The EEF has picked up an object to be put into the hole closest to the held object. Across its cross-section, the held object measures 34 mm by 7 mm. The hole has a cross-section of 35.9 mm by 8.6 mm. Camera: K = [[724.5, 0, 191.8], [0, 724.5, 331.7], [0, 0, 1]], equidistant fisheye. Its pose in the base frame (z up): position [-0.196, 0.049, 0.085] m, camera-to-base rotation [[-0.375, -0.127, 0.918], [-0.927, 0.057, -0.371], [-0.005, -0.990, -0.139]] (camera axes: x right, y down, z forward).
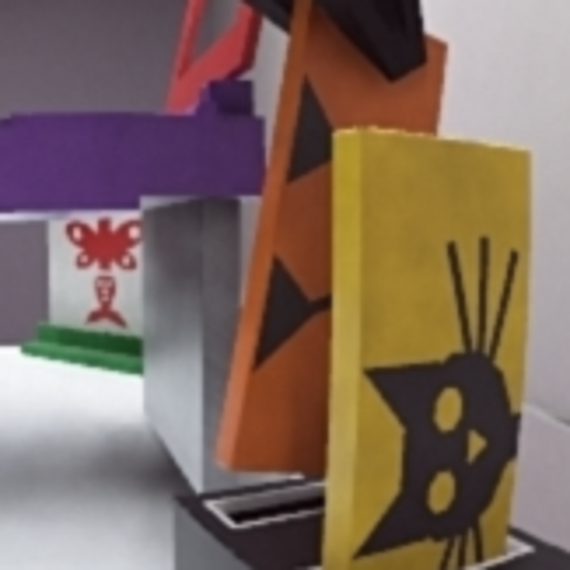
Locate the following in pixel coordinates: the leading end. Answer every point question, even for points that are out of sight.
(298, 470)
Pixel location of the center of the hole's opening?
(312, 497)
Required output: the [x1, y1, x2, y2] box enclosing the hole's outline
[214, 475, 402, 523]
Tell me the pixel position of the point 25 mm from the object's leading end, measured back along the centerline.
(323, 344)
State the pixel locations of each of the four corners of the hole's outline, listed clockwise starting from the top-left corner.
(214, 503), (373, 475), (402, 490), (237, 523)
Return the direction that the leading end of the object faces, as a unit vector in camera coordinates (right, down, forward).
[-0.18, 0.98, 0.05]
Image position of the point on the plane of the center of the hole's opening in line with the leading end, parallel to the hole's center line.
(297, 499)
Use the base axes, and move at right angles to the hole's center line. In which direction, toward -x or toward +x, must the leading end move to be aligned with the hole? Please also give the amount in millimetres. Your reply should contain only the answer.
0.4 mm -x
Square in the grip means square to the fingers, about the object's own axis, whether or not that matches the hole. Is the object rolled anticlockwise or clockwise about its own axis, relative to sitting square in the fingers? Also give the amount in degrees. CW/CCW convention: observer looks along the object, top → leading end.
1° clockwise
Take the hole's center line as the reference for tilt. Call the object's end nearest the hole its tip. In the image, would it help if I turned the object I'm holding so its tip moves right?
Yes
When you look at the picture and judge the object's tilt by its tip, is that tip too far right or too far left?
The tip is too far left.
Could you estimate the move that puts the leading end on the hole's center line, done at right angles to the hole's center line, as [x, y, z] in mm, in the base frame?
[-0.4, -3.1, 0.0]
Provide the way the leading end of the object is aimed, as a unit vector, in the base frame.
[-0.01, 0.20, -0.98]
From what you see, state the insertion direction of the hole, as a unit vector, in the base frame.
[0.00, 0.00, -1.00]
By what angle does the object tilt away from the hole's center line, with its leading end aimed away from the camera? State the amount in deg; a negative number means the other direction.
-7
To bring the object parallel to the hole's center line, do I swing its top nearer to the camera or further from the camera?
nearer
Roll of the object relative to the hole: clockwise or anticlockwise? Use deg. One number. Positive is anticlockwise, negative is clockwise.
-1
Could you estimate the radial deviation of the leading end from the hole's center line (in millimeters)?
3.1
